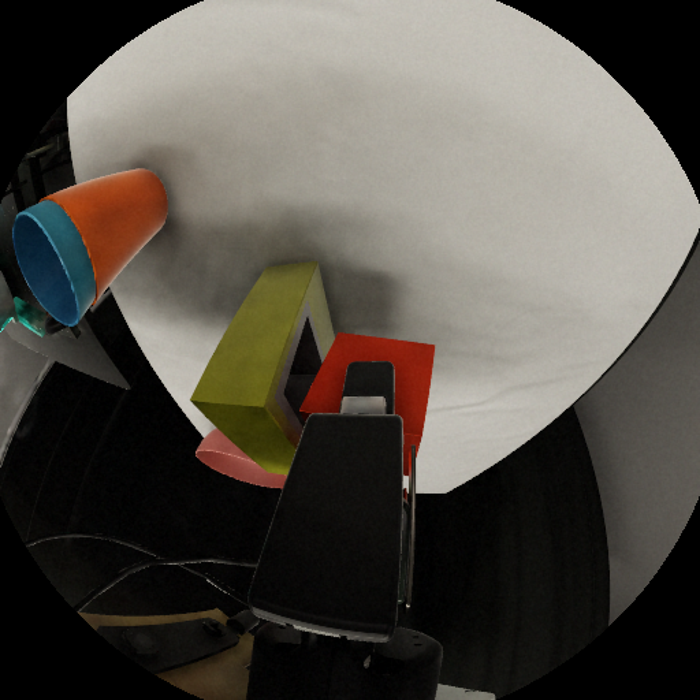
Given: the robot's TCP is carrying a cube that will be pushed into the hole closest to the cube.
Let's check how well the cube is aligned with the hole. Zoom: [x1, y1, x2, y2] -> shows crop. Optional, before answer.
[220, 280, 460, 520]
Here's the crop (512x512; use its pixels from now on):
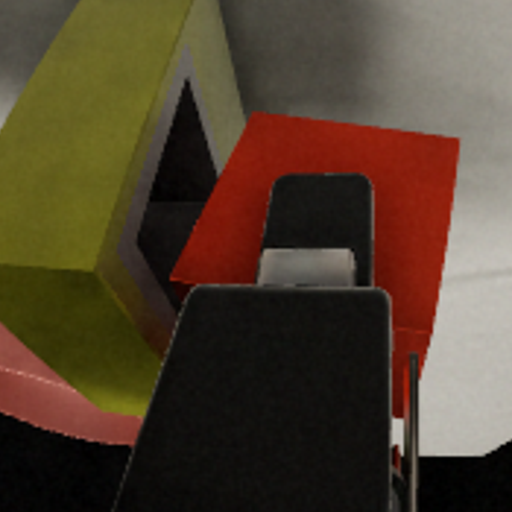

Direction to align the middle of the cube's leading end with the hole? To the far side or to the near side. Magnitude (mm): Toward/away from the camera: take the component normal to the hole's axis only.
Can't tell exactly from this view: probably between 4 mm to the near side and 7 mm to the far side. I'd look again from closer, or from another side.

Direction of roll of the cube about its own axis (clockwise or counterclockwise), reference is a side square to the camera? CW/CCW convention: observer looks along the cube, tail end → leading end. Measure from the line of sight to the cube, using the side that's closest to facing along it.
Clockwise

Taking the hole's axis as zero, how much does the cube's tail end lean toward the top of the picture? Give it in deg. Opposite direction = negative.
-10

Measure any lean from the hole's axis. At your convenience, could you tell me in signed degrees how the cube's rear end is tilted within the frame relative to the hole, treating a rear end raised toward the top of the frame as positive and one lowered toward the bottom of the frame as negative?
-10°

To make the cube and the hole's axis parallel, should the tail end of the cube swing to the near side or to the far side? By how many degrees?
7° to the far side

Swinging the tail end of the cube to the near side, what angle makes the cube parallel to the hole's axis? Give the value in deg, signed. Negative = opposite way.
-7
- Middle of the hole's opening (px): [191, 217]
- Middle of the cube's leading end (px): [234, 250]
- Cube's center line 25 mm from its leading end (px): [324, 269]
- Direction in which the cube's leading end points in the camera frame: [-0.95, -0.14, 0.29]
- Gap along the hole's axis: 12 mm
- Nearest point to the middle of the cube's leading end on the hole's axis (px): [233, 217]
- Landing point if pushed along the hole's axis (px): [193, 250]
